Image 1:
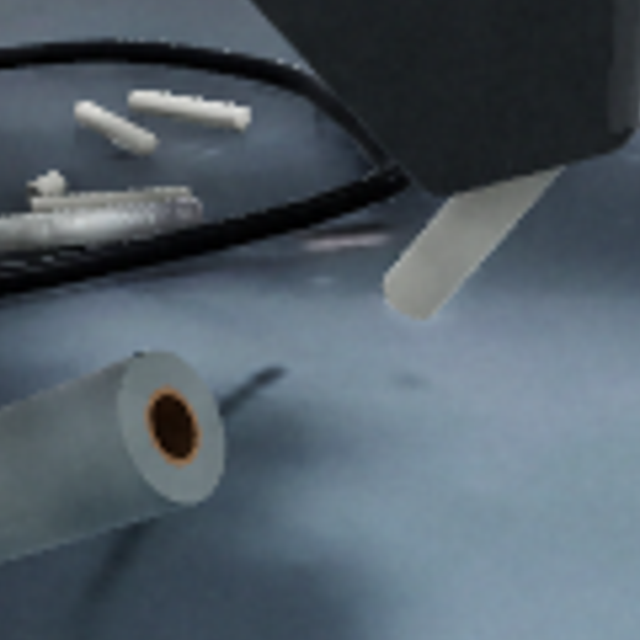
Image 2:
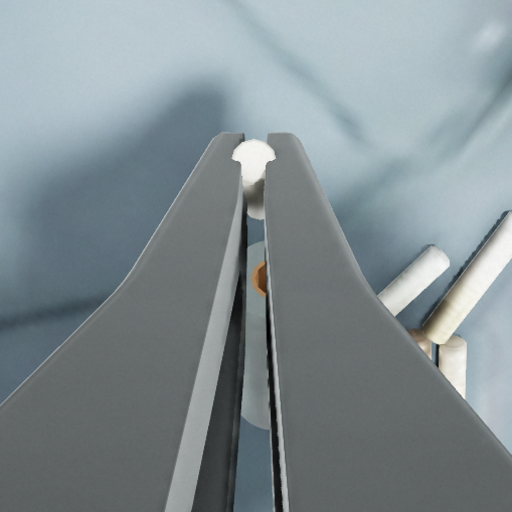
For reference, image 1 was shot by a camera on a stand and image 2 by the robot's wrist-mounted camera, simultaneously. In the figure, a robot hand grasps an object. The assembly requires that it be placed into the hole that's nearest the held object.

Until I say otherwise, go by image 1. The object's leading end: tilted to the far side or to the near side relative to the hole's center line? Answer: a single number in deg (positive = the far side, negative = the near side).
4

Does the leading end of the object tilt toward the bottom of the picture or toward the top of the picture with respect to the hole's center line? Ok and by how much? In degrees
down, 27°

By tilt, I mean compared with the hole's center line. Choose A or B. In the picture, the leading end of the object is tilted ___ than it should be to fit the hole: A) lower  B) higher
A

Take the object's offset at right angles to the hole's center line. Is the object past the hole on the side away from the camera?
Yes

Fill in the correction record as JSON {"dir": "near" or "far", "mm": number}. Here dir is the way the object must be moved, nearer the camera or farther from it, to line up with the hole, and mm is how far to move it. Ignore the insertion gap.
{"dir": "near", "mm": 1.5}
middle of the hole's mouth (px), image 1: (173, 426)
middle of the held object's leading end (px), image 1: (405, 301)
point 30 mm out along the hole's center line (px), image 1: (498, 312)
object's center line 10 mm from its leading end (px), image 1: (490, 201)
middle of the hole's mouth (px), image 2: (275, 278)
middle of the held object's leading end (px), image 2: (260, 202)
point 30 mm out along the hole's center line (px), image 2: (277, 149)
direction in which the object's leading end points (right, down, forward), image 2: [0.00, 0.19, 0.98]
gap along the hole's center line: 22.7 mm
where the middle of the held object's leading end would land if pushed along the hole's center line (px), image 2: (260, 294)
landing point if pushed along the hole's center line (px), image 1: (171, 388)
